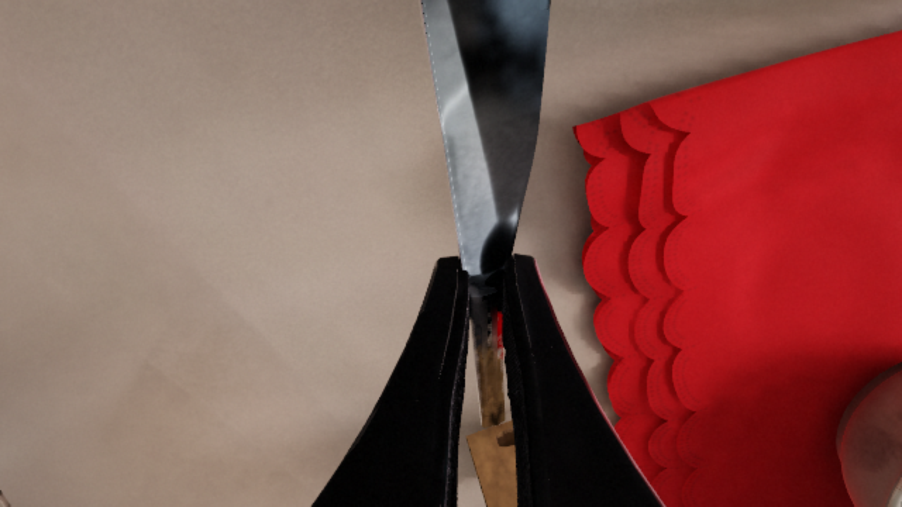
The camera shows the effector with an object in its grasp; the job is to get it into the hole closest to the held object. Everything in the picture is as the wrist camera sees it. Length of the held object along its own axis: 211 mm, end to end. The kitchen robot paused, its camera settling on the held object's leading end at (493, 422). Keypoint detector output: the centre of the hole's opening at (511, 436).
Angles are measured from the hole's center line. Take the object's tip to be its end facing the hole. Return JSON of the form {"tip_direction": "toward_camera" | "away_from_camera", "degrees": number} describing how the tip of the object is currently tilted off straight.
{"tip_direction": "away_from_camera", "degrees": 7.5}
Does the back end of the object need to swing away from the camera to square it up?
Yes
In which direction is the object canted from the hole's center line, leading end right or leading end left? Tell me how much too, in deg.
2.4° left
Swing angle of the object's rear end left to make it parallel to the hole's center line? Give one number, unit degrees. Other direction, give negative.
2.4
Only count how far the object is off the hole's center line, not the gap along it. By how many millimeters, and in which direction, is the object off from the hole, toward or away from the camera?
4.8 mm away from the camera
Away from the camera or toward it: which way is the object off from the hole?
away
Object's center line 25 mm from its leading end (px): (492, 403)
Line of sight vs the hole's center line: 21.9°
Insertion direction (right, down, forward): [0.14, 0.72, 0.68]
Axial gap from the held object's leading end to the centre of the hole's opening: 5.4 mm
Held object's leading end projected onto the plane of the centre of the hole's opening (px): (494, 427)
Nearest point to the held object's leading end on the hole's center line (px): (511, 431)
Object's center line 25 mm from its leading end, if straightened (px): (488, 395)
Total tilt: 7.9°
